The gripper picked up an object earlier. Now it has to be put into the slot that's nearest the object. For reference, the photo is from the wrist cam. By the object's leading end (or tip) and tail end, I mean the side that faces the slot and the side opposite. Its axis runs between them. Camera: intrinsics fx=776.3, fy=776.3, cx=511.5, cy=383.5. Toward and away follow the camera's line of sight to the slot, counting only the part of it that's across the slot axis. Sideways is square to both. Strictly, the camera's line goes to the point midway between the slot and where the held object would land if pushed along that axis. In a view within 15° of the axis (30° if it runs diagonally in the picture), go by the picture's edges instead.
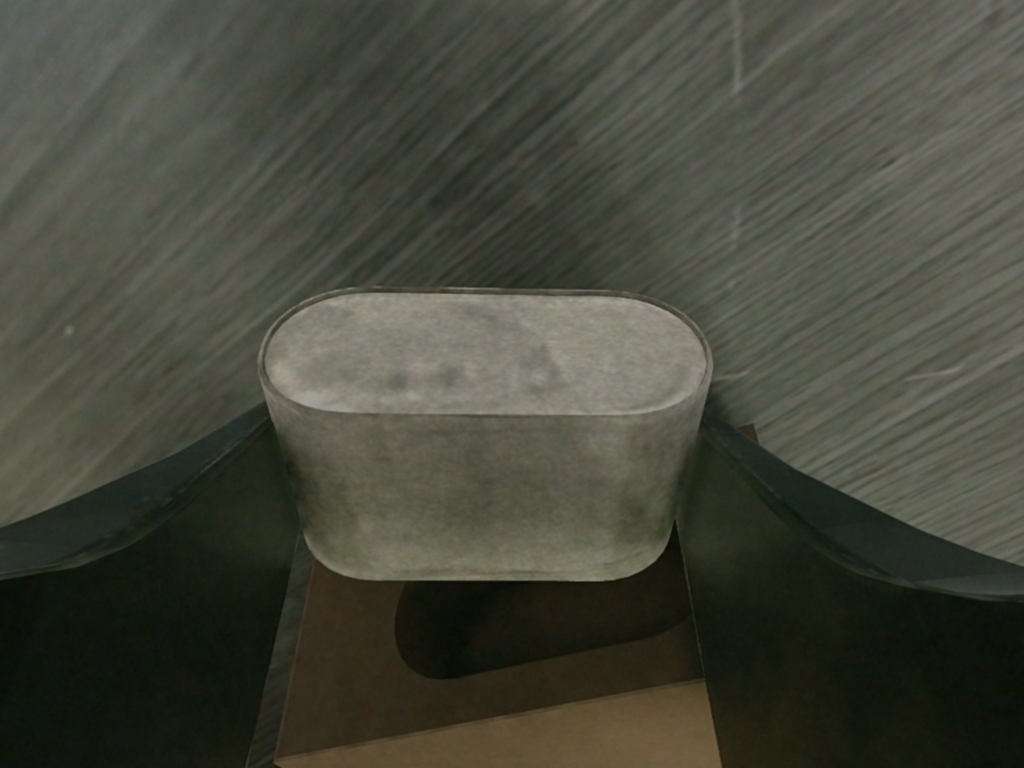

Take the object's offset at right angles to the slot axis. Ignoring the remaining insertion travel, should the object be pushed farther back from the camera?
No.

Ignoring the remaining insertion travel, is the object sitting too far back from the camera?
Yes.

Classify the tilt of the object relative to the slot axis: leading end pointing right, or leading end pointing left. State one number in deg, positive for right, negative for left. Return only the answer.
-23

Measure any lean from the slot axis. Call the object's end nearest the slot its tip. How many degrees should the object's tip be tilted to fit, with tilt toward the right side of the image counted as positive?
23°
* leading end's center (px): (488, 513)
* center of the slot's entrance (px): (543, 582)
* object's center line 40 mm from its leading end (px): (486, 359)
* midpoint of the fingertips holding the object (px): (488, 390)
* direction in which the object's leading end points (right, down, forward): [-0.01, 0.74, 0.68]
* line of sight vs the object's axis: 38°
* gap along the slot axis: 27.1 mm
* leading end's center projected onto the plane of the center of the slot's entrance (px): (541, 578)
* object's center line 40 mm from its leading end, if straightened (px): (382, 383)
